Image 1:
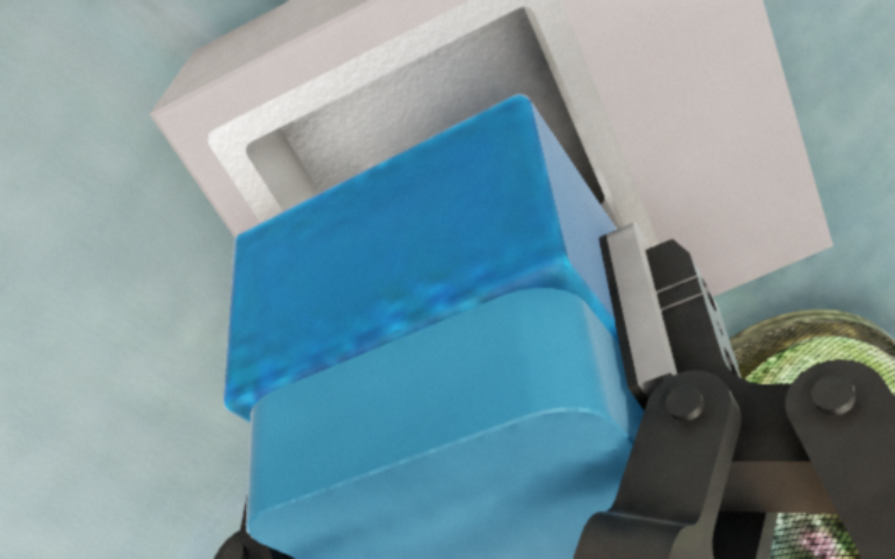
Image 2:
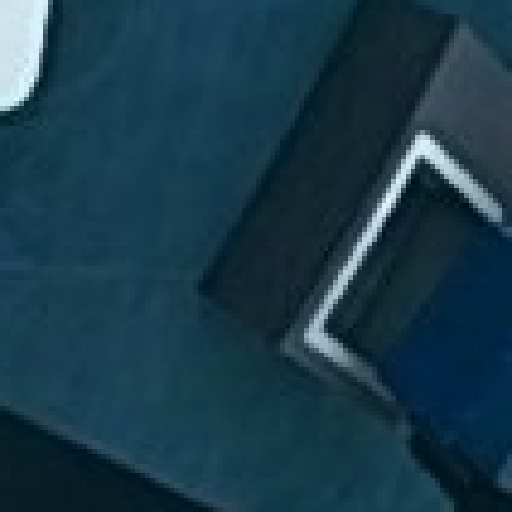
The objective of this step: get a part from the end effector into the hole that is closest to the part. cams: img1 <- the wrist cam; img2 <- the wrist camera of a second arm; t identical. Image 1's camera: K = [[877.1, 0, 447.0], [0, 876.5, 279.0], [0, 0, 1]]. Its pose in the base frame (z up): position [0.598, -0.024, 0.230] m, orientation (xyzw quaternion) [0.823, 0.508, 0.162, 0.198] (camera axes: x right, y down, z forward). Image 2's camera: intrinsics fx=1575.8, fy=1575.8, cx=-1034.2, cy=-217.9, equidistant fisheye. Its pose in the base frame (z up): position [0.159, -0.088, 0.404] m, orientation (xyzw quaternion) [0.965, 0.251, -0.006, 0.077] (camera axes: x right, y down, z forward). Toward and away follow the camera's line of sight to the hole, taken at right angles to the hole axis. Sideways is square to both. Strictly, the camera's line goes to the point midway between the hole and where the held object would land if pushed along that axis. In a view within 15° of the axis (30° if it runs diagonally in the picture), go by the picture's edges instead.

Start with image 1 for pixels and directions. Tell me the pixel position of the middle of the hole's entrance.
(451, 208)

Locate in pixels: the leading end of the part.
(453, 254)

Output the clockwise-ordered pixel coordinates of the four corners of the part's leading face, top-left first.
(230, 233), (522, 85), (648, 273), (404, 371)

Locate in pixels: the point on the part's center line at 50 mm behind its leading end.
(483, 480)

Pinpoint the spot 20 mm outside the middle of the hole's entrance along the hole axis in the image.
(457, 248)

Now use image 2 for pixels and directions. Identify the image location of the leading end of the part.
(447, 300)

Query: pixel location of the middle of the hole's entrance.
(410, 273)

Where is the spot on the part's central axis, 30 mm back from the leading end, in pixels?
(503, 353)

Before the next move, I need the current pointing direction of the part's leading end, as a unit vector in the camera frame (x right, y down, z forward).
[-0.20, -0.42, 0.88]

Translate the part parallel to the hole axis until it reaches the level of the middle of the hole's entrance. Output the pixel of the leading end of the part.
(408, 277)

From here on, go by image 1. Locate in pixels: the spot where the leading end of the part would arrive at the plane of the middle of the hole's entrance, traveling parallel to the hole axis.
(446, 210)

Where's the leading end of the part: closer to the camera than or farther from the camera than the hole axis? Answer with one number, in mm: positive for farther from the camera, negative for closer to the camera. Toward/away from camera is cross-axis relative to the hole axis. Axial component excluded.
0.5

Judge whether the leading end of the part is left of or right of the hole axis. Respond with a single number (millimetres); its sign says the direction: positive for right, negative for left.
-1.1

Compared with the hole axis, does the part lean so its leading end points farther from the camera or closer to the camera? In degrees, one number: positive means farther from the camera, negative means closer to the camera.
-22

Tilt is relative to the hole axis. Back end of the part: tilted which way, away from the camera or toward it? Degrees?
Away from the camera, 22°

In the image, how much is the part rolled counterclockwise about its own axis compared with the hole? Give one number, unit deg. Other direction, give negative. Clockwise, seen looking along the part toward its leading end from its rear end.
6

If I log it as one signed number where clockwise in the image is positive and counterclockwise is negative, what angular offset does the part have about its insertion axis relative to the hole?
-6°

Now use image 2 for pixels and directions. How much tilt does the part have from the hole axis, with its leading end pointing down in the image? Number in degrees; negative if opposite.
-9

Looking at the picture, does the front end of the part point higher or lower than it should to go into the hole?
higher

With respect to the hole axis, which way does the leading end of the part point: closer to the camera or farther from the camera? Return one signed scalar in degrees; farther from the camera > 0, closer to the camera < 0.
-21

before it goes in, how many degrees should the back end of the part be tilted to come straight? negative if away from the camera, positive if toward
+21°

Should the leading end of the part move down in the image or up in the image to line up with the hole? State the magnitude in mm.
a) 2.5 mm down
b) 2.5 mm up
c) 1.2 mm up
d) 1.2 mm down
c
